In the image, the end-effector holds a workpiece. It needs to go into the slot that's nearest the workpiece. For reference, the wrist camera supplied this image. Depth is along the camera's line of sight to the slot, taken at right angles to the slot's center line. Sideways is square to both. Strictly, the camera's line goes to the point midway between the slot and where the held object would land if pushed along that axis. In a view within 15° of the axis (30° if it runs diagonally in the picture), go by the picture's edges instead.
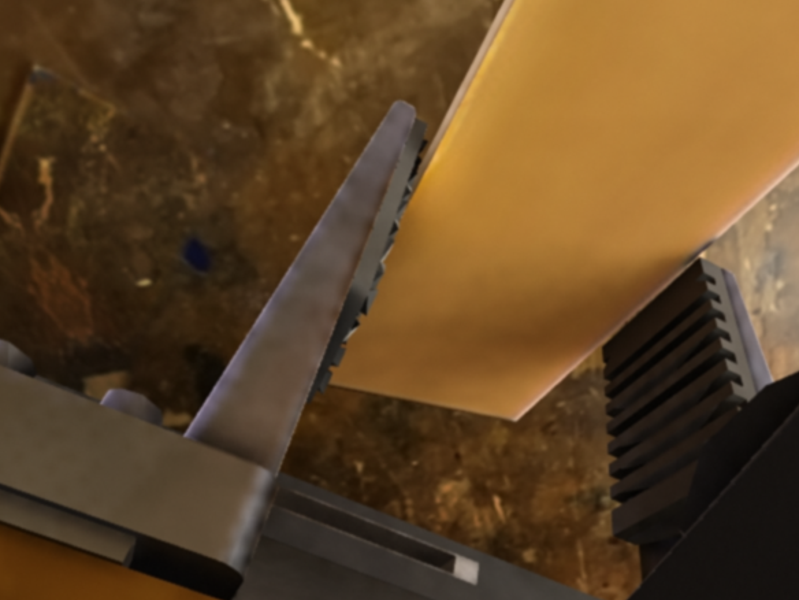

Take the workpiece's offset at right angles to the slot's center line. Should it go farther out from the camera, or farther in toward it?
Farther in toward the camera, 19.6 mm.

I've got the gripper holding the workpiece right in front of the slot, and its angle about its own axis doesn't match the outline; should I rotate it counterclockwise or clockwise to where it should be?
Rotate it 15° clockwise.

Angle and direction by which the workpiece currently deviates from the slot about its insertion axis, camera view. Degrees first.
15° counterclockwise
